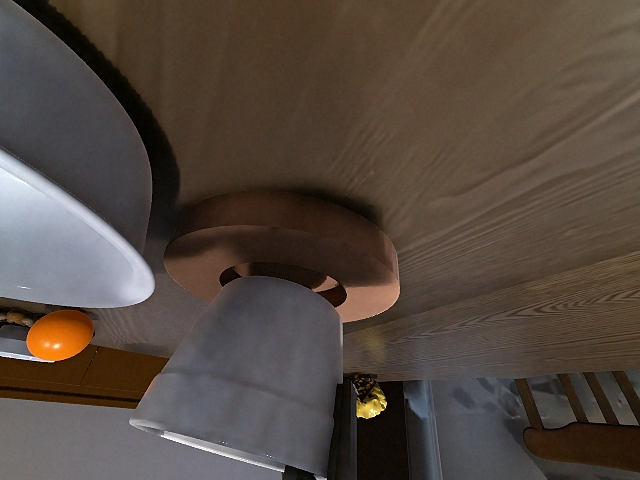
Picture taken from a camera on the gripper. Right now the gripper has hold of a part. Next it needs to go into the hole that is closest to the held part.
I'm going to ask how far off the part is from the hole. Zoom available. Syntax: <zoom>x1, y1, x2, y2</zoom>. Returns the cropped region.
<zoom>180, 180, 480, 480</zoom>
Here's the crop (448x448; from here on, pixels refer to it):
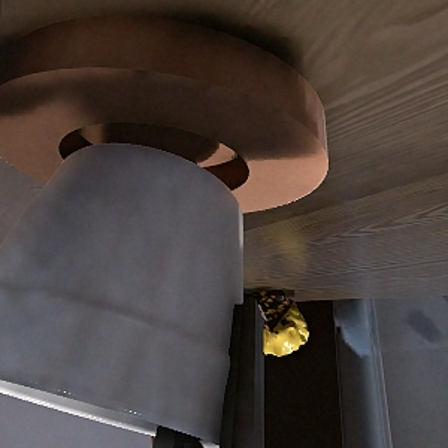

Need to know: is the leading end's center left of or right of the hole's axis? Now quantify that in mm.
1 mm right

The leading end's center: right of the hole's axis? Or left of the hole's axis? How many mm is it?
1 mm right

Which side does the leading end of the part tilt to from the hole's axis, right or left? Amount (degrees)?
8° right

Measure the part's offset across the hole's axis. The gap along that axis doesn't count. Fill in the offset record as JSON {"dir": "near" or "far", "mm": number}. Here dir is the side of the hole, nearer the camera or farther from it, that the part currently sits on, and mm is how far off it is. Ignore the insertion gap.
{"dir": "near", "mm": 4}

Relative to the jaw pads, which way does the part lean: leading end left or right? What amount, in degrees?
6° right

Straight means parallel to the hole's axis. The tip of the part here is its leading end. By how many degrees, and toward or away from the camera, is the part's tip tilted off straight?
10 degrees, away from the camera.

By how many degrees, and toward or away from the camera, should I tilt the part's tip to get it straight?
10 degrees, toward the camera.
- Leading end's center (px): [152, 196]
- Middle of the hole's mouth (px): [155, 167]
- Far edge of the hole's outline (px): [150, 195]
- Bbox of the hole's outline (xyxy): [59, 122, 249, 197]
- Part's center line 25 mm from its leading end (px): [130, 261]
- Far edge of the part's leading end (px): [144, 230]
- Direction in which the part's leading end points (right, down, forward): [0.20, -0.71, 0.68]
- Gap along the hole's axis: 13 mm
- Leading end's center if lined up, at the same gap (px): [149, 199]
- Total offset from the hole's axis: 4 mm
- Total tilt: 13°
